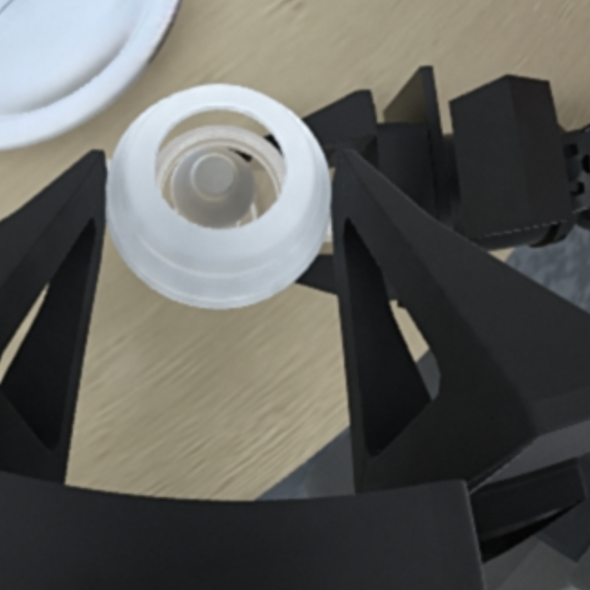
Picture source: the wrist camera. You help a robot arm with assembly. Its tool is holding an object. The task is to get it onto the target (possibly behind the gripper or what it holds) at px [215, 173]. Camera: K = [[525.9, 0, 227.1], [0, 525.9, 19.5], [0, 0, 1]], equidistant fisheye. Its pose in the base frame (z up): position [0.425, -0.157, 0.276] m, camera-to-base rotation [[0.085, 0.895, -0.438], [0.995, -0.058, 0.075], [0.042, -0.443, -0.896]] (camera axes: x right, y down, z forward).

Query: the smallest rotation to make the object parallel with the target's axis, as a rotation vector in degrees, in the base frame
[1, 8, 0]

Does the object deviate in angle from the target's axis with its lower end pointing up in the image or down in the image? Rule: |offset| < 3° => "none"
Down

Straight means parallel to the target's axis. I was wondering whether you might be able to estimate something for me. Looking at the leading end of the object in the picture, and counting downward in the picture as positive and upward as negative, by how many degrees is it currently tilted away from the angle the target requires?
+8°

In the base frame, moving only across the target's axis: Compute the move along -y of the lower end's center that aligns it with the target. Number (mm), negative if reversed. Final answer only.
0

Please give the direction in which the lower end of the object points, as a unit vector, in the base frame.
[0.15, -0.01, -0.99]

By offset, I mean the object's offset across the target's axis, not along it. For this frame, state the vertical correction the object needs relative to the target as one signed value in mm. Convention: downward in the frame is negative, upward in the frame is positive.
+7 mm

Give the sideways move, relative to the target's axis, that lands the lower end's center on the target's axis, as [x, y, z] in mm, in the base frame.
[-7.4, 0.1, 0.0]

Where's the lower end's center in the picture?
(218, 197)

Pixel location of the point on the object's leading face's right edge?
(328, 196)

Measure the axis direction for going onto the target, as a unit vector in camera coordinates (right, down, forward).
[-0.04, 0.44, 0.90]

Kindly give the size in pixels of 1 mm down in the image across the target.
3.9

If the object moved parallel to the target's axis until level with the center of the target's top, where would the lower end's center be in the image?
(217, 202)

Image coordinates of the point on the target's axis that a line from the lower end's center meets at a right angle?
(215, 166)
